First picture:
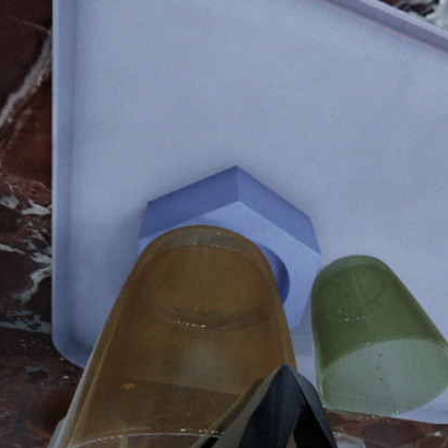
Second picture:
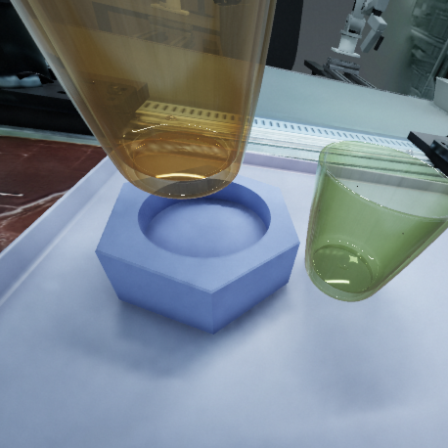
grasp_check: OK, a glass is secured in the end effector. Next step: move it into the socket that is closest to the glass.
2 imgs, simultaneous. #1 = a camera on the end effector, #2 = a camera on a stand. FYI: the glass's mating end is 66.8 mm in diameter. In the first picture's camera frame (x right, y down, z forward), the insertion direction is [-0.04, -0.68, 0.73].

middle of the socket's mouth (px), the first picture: (226, 289)
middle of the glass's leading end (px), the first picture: (205, 271)
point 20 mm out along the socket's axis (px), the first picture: (226, 315)
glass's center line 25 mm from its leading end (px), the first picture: (201, 313)
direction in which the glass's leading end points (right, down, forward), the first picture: [0.01, -0.77, 0.64]
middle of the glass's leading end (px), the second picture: (184, 164)
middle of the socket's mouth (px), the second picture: (209, 211)
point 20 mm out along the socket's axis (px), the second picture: (208, 180)
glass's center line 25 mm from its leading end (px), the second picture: (177, 121)
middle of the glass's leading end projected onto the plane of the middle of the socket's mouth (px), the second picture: (187, 187)
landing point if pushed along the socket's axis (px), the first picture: (206, 252)
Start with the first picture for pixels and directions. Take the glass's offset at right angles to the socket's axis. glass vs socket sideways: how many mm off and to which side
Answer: 10.7 mm, left
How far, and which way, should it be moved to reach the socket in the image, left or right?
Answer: 10.7 mm right
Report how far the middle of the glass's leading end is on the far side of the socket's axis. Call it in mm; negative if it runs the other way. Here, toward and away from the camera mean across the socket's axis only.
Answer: -24.3
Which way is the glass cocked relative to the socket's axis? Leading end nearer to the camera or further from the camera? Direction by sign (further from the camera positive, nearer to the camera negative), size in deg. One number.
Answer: -7
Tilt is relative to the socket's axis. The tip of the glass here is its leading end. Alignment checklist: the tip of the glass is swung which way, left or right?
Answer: right
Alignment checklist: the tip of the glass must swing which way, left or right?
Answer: left
